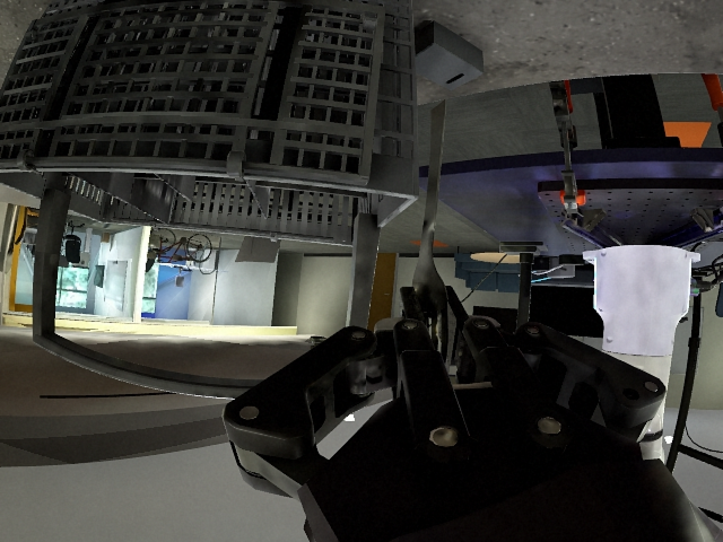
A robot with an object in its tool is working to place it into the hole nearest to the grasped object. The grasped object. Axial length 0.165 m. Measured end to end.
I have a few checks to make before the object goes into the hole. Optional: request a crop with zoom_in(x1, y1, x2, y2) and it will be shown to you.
zoom_in(370, 40, 520, 190)
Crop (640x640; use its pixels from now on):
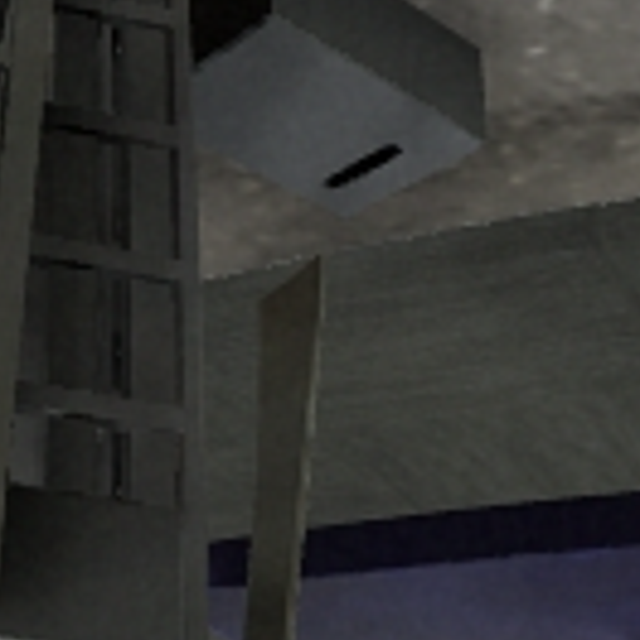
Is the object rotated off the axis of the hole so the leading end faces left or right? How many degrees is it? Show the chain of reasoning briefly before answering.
Leading end at (293, 278)
50 mm back along its center line: (289, 527)
If it were straight, that would be at (284, 584)
The difference has a component of 5.4 px right
At about 7.46 px/mm, that's 5.4 / 7.46 = 0.7 mm
Its back end leans asin(0.7 / 50) = 1° that way, so its leading end points left
Answer: left, 1°
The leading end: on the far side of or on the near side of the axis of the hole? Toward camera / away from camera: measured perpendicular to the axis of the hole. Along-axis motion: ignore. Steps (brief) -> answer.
Leading end at (293, 278), hole at (361, 167)
Gap along the axis ≈ 10.9 mm
Pushed straight in, it lands at (293, 219)
Its miss has a component of 54.5 px to the far side
Scale that way ≈ 3.68 px/mm
Offset = 54.5 / 3.68 = 14.8 mm
Answer: far side
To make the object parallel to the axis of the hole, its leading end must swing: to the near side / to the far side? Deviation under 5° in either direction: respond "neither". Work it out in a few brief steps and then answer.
If it were straight, the object would be seen about 59° from end-on
It's seen about 41° from end-on
Its back end leans 59 - 41 = 18° to the near side, so its leading end points to the far side
Answer: near side
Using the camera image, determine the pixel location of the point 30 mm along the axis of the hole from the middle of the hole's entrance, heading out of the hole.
(363, 343)
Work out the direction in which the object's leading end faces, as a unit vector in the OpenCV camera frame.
[0.14, -0.92, 0.37]
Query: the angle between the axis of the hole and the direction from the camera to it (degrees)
54°
